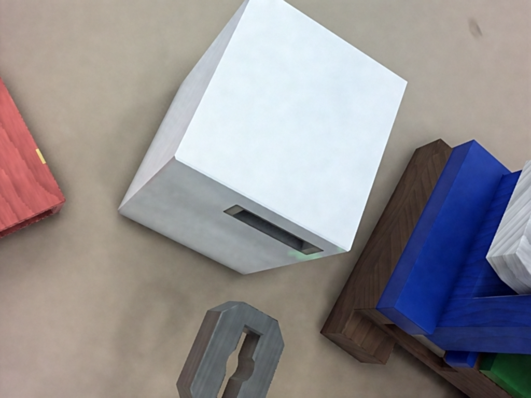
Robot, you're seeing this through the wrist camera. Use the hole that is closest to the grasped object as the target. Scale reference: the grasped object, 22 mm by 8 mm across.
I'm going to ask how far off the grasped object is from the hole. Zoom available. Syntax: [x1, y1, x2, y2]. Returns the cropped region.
[150, 88, 460, 398]
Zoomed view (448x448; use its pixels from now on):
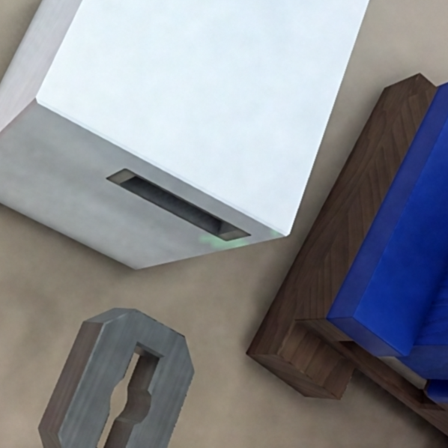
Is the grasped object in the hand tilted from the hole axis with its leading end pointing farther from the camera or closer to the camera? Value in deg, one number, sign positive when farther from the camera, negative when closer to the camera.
1
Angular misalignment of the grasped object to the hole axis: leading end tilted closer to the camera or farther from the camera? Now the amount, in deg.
1 degree farther
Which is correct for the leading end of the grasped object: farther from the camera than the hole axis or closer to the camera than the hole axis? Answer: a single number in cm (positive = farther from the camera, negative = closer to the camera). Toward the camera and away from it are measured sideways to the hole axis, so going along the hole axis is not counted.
0.29
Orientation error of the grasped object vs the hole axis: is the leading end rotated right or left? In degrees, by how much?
0 degrees
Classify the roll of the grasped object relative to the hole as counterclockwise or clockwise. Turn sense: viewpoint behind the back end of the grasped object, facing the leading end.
Clockwise
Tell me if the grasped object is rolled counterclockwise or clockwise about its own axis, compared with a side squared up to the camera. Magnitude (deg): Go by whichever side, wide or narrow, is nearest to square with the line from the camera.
32 degrees clockwise
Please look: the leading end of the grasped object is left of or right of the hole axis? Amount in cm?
0.29 cm right
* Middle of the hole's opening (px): (178, 206)
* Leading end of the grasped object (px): (149, 321)
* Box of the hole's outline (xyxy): [118, 175, 238, 235]
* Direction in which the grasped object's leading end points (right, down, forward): [0.36, -0.86, 0.37]
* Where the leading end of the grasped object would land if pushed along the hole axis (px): (190, 216)
